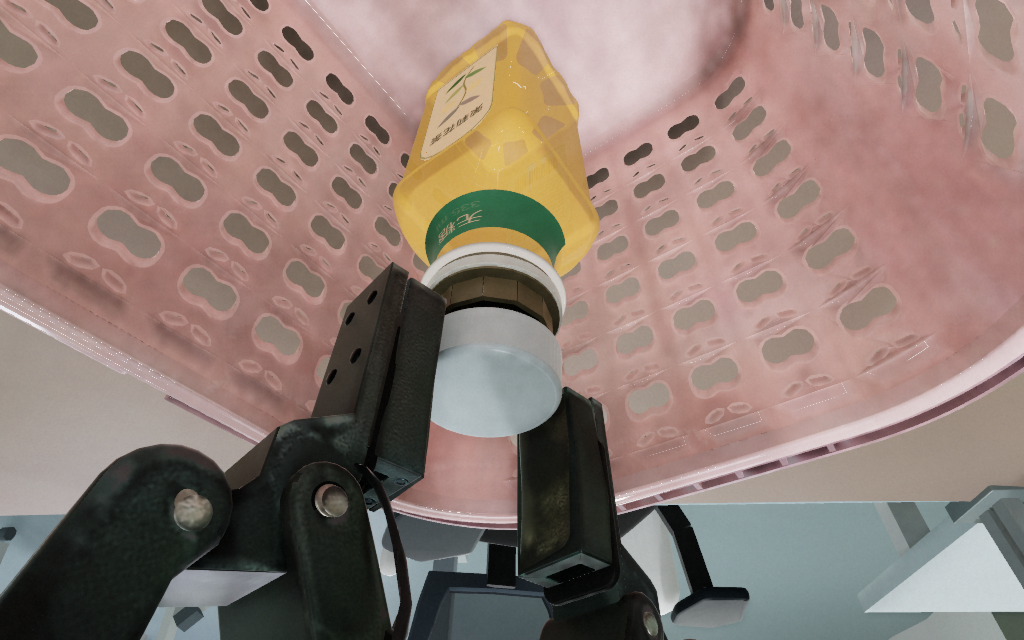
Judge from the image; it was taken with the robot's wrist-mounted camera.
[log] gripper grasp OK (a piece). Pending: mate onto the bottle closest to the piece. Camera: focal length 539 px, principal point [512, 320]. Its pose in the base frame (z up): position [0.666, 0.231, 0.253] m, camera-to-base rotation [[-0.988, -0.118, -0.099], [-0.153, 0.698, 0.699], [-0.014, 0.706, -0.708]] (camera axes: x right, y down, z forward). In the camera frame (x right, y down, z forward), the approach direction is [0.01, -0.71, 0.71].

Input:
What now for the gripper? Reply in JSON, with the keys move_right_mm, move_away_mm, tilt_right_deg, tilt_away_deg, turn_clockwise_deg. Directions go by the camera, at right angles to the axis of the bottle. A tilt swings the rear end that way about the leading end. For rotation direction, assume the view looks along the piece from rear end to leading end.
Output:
{"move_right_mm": 0.2, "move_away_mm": -3.1, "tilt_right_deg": 0, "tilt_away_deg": 0, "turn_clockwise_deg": 0}

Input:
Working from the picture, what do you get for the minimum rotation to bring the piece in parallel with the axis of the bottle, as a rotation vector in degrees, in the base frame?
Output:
[0, 0, 0]

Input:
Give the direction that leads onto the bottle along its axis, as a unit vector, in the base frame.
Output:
[0.00, 0.00, -1.00]

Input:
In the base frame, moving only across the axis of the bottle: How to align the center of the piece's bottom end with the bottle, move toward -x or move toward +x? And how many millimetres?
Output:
0.1 mm +x
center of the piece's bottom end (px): [488, 358]
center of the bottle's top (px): [490, 342]
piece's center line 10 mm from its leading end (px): [487, 389]
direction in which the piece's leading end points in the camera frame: [0.01, -0.71, 0.70]
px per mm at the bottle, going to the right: 3.8
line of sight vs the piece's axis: 50 deg
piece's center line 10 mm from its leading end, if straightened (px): [486, 388]
